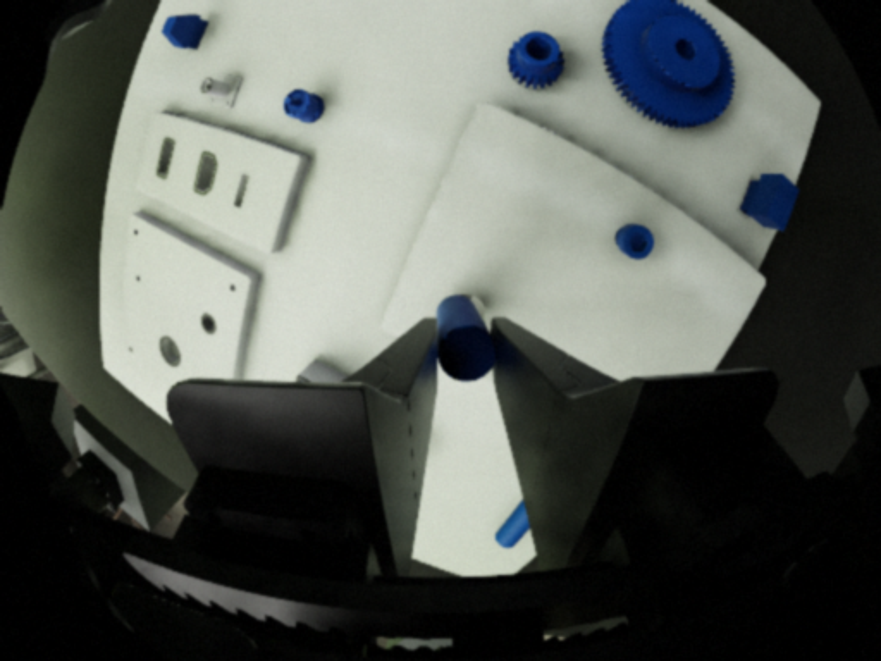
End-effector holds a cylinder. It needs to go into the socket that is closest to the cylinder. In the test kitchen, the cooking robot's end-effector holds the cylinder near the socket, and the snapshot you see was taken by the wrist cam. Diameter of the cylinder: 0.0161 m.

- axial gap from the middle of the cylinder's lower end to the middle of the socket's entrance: 7 mm
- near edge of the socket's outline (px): [472, 295]
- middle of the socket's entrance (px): [465, 314]
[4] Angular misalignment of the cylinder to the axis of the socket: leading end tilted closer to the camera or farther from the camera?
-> farther
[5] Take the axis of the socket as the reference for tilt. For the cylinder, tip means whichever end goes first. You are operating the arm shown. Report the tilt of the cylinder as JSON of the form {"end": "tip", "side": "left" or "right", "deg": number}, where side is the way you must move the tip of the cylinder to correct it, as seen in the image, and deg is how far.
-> {"end": "tip", "side": "right", "deg": 8}
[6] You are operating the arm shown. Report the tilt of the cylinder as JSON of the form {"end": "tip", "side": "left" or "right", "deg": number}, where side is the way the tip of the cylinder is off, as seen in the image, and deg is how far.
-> {"end": "tip", "side": "left", "deg": 8}
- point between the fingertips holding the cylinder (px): [463, 334]
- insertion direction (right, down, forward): [0.16, -0.35, 0.92]
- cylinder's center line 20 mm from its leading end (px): [460, 327]
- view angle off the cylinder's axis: 13°
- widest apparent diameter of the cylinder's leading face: 41 px
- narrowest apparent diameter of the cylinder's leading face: 40 px
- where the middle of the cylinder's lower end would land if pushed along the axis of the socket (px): [458, 309]
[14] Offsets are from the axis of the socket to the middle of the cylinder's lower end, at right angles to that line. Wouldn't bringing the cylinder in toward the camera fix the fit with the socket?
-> No
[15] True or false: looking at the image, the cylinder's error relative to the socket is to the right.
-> False
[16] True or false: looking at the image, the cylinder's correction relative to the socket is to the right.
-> True
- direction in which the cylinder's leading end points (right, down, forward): [-0.02, -0.26, 0.97]
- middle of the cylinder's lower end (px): [456, 314]
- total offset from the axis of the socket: 4 mm
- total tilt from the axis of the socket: 12°
